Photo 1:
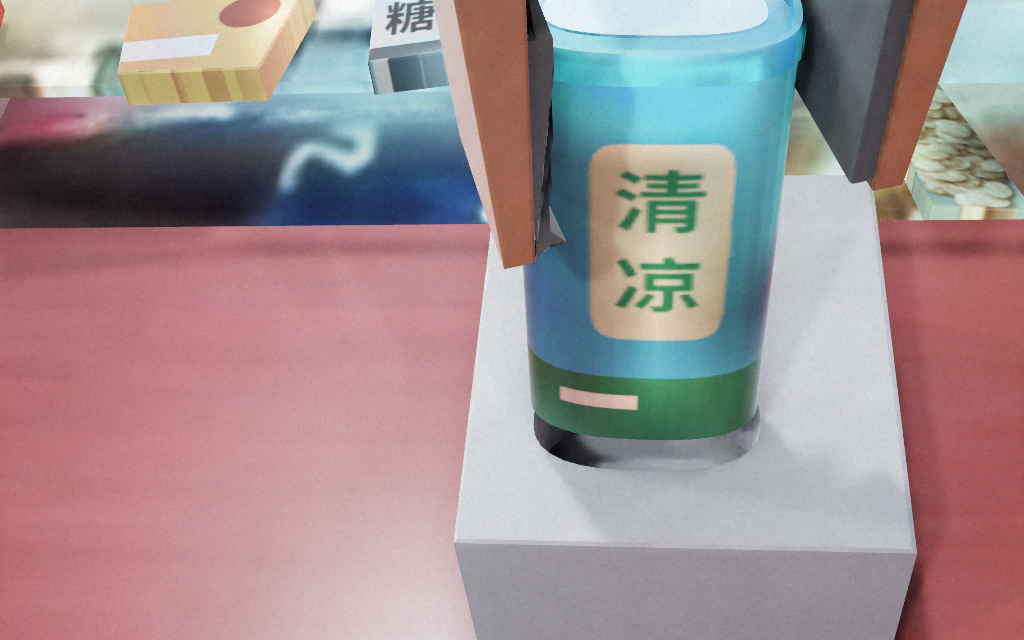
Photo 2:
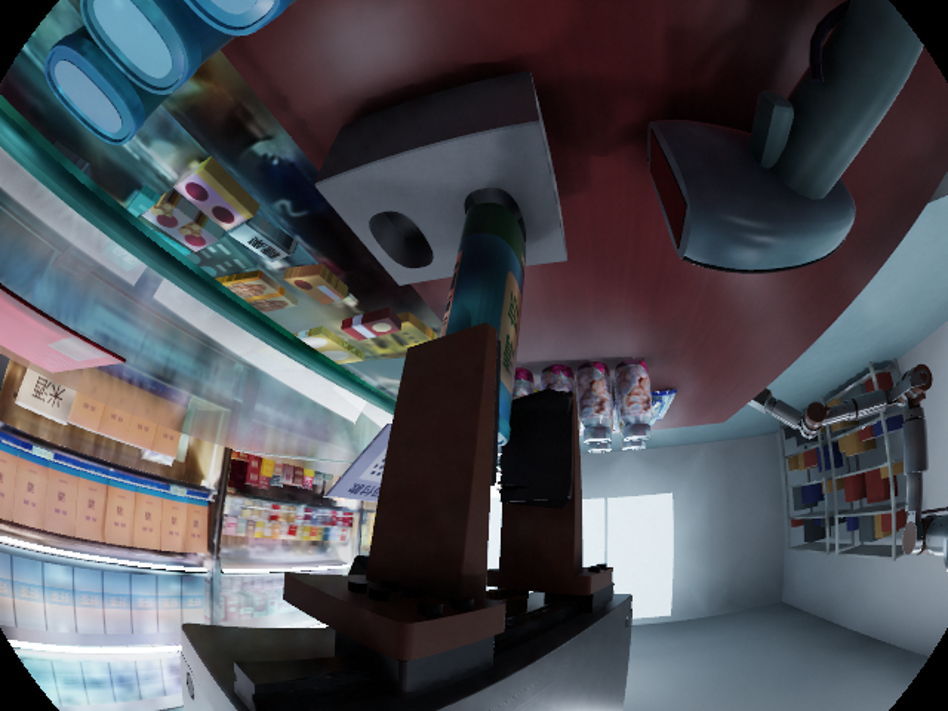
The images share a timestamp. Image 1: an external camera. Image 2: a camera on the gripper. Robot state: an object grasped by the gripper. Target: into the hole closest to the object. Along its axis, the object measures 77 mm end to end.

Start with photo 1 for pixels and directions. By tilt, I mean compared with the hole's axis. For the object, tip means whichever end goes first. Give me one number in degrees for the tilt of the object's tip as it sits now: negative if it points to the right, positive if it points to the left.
+2.3°
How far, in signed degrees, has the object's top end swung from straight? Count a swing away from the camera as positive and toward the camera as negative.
+5.4°
